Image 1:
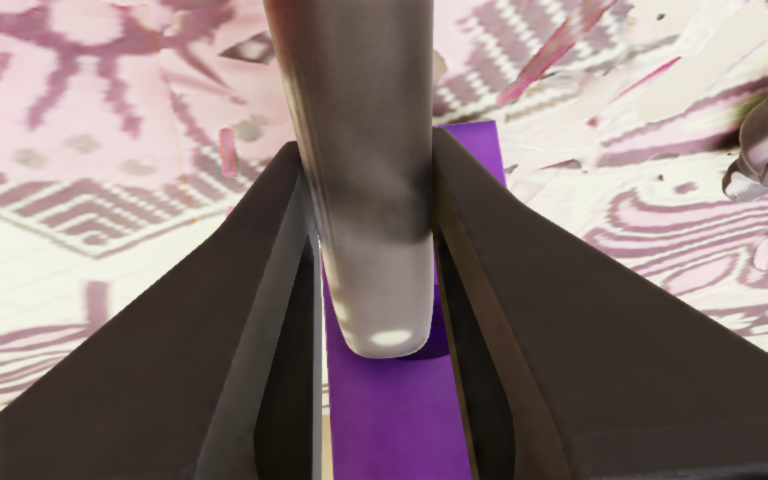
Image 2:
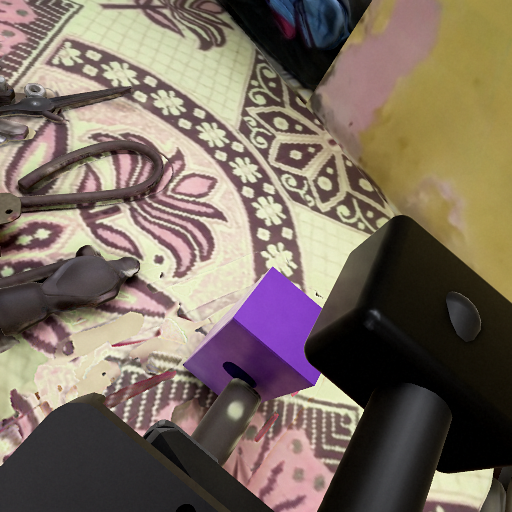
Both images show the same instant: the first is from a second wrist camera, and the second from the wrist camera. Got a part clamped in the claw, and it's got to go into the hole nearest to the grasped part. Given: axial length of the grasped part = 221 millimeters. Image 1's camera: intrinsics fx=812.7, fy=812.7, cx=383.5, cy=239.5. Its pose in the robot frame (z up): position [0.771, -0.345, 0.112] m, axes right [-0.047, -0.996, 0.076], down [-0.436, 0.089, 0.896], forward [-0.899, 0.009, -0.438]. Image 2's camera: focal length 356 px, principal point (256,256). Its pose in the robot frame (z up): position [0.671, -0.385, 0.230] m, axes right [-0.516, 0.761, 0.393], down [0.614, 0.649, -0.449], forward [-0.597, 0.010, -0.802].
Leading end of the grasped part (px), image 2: (247,388)
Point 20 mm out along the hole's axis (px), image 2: (216,408)
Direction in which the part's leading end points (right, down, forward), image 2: [0.53, -0.62, 0.58]
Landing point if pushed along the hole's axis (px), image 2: (250,383)
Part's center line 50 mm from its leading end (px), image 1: (373,213)
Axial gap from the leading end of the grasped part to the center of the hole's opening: 3.2 mm
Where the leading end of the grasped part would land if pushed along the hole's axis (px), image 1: (387,330)
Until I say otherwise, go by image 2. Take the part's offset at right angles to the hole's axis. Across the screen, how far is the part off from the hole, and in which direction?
7.1 mm to the right
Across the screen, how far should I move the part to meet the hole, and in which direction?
7.1 mm to the left
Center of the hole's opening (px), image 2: (239,375)
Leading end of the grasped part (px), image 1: (386,325)
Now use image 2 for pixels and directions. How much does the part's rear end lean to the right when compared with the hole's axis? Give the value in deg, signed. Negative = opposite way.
0
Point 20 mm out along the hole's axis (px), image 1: (417,286)
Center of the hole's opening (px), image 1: (418,321)
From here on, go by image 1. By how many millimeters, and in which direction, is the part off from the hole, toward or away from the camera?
1.5 mm toward the camera
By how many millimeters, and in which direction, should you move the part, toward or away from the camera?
1.5 mm away from the camera
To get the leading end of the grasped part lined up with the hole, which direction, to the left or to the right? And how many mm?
Right, 6.9 mm
